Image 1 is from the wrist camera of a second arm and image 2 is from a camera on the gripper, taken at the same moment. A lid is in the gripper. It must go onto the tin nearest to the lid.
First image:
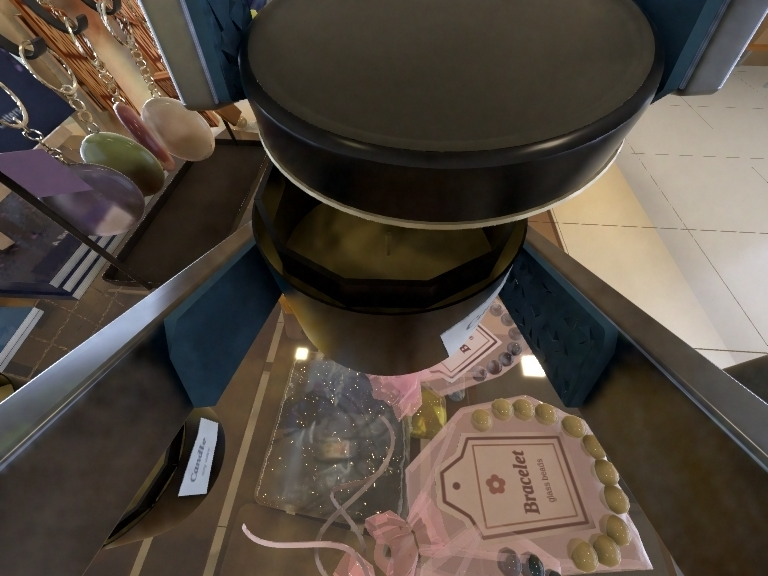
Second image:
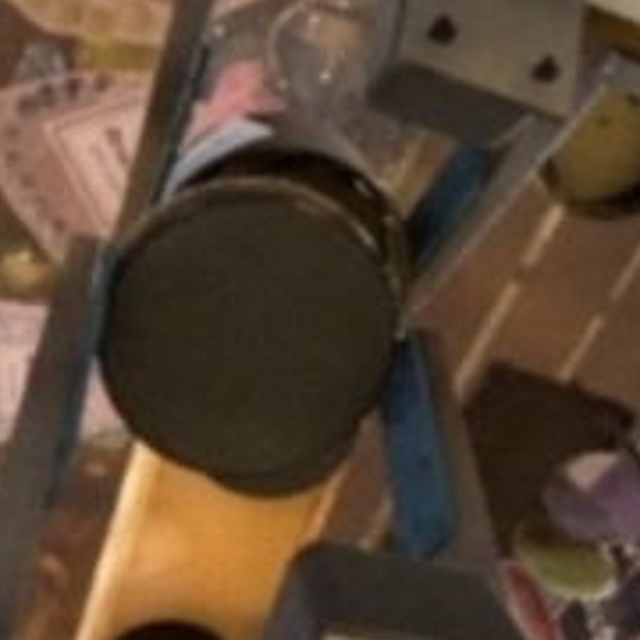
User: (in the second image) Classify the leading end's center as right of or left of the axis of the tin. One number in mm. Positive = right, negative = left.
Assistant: -10.2

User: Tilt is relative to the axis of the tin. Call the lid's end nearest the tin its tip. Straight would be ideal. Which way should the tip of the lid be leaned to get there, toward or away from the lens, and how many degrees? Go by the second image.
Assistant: Toward the lens, 4.7°

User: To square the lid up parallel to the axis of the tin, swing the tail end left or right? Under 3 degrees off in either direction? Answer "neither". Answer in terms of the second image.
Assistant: Left

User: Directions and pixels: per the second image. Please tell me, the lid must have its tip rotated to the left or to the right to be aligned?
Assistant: To the right.

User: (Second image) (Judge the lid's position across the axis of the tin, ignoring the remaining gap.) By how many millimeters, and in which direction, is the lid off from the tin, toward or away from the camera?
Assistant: 1.8 mm away from the camera

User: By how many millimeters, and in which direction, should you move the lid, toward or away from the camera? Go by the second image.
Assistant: 1.8 mm toward the camera
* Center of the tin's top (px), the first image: [389, 179]
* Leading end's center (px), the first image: [433, 88]
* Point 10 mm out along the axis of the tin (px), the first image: [389, 135]
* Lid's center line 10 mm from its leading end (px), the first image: [440, 23]
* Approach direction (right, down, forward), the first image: [0.00, 0.54, 0.84]
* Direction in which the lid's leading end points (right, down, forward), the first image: [0.04, 0.44, 0.90]
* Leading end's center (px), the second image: [245, 328]
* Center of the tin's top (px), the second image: [283, 285]
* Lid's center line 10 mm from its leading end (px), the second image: [252, 345]
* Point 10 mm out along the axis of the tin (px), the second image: [287, 303]
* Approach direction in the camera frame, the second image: [-0.07, -0.45, 0.89]
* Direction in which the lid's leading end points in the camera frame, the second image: [-0.15, -0.36, 0.92]
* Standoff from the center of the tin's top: 15.6 mm
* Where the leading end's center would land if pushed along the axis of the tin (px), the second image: [242, 299]
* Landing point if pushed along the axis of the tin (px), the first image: [423, 162]
